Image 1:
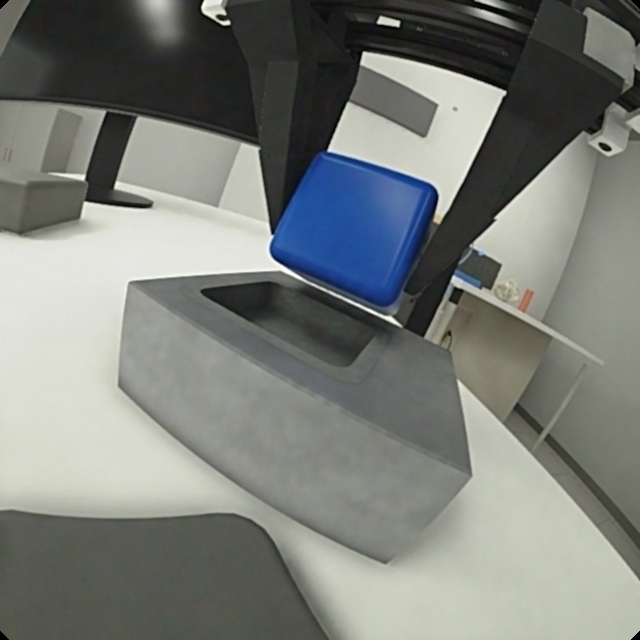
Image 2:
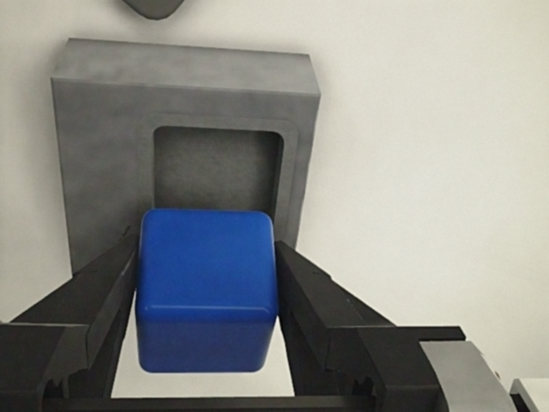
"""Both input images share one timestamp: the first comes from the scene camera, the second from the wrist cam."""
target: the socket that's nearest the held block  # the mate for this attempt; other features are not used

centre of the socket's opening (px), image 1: (298, 313)
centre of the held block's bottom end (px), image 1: (335, 291)
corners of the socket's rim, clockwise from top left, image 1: (192, 289), (273, 280), (379, 331), (344, 372)
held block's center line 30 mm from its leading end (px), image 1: (372, 212)
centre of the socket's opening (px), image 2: (215, 183)
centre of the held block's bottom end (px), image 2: (205, 242)
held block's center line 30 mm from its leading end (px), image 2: (205, 321)
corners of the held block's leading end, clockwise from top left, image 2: (146, 204), (268, 208), (256, 274), (148, 272)
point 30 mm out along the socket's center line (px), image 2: (216, 242)
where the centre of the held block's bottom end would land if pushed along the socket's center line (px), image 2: (205, 231)
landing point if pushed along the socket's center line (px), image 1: (329, 307)
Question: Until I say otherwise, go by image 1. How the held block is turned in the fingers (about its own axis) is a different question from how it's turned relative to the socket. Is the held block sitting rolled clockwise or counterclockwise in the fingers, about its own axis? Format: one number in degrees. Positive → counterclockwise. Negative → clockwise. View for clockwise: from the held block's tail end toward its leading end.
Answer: -1
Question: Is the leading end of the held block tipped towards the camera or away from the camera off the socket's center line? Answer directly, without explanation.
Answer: towards
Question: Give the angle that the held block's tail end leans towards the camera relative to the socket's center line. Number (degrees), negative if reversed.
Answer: -14
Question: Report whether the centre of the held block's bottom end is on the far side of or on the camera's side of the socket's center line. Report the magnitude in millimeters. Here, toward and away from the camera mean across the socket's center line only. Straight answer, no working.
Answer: far side, 18.5 mm
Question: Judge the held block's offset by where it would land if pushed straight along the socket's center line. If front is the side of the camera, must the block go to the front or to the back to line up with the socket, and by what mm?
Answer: To the front, 18.5 mm.
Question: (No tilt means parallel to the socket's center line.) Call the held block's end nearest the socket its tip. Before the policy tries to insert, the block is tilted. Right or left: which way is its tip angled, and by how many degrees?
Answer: Left, 3 degrees
